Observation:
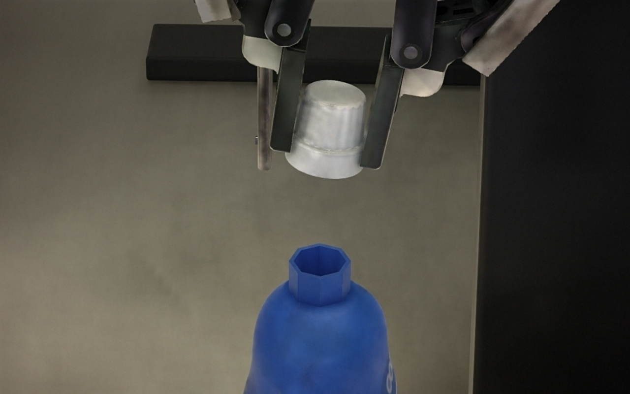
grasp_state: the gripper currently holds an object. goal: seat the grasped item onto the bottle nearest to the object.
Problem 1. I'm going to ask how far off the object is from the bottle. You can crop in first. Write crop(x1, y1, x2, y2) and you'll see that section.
crop(170, 20, 500, 350)
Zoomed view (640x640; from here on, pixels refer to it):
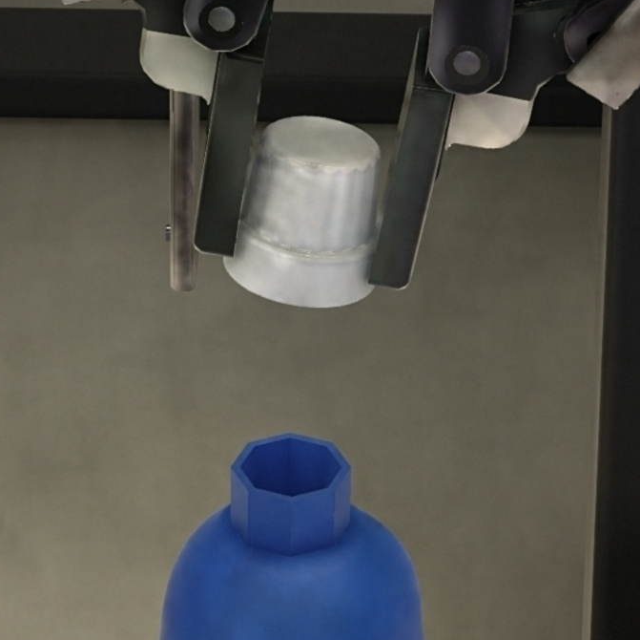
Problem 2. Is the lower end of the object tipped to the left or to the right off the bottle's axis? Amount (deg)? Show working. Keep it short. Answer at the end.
Lower end at [299, 272]
20 mm back along its center line: [319, 160]
If it were straight, that would be at [299, 164]
The difference has a component of 19.5 px to the right
At about 6.35 px/mm, that's 19.5 / 6.35 = 3.1 mm
Its rear end leans asin(3.1 / 20) = 9° that way, so its lower end points to the left
=> 9° left
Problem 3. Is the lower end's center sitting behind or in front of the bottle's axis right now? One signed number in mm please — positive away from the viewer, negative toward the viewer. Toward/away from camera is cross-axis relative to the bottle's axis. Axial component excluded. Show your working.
Lower end at [299, 272], bottle at [290, 466]
Gap along the axis ≈ 35.9 mm
Pushed straight on, it lands at [298, 457]
Its miss has a component of 9.1 px away from the viewer
Scale that way ≈ 3.48 px/mm
Offset = 9.1 / 3.48 = 2.6 mm
=> +2.6
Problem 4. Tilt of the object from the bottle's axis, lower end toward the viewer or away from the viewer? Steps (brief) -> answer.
Lower end at [299, 272]
20 mm back along its center line: [319, 160]
If it were straight, that would be at [299, 164]
The difference has a component of 4.9 px away from the viewer
At about 3.25 px/mm, that's 4.9 / 3.25 = 1.5 mm
Its rear end leans asin(1.5 / 20) = 4° that way, so its lower end points toward the viewer
=> toward
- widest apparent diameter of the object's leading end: 154 px
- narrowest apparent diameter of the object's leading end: 70 px
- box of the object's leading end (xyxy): [223, 235, 374, 309]
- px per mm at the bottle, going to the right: 6.1
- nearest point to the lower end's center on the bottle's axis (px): [290, 280]
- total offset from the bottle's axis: 2.9 mm
